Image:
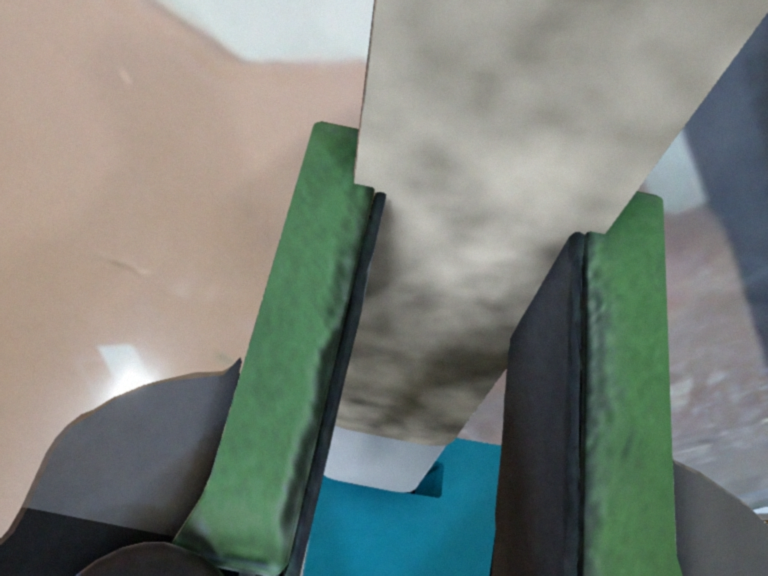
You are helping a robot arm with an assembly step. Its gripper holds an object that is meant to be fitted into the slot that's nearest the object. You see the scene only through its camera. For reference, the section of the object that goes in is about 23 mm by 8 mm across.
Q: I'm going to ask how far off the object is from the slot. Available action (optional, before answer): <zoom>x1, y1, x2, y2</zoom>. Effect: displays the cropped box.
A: <zoom>240, 326, 490, 576</zoom>
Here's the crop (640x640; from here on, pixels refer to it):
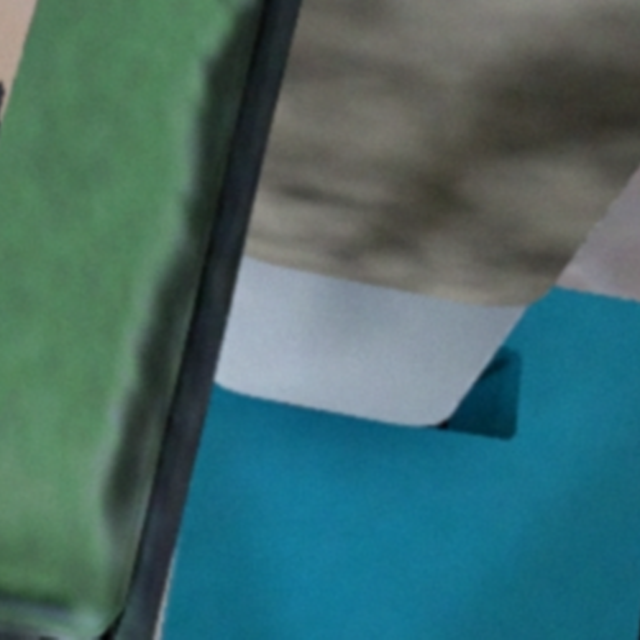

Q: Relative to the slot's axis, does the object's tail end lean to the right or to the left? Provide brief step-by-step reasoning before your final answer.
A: Leading end at (329, 369)
50 mm back along its center line: (401, 183)
If it were straight, that would be at (439, 261)
The difference has a component of 35.5 px to the left
At about 14.32 px/mm, that's 35.5 / 14.32 = 2.5 mm
Its tail end leans asin(2.5 / 50) = 3° that way, so its leading end points to the right
Answer: Left

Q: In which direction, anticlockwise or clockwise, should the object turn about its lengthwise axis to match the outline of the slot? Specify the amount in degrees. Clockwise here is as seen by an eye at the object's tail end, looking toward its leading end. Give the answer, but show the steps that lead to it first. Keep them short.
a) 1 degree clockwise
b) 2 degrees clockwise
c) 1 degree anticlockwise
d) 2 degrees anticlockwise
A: Across its leading end, its midline runs from (227, 349) to (431, 389)
Matched to the slot, that would run from (226, 353) to (431, 385)
So it's rolled about 2° clockwise
Answer: d

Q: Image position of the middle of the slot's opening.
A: (402, 375)

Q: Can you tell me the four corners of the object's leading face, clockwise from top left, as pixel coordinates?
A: (235, 309), (436, 348), (425, 431), (218, 390)

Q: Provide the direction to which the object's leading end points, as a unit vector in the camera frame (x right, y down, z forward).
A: [-0.12, 0.51, 0.85]

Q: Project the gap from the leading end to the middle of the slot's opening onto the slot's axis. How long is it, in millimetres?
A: Can't tell exactly from nearly end-on: probably 1 to 18 mm. A side view would settle it.

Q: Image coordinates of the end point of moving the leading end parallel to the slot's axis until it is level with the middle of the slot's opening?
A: (324, 374)
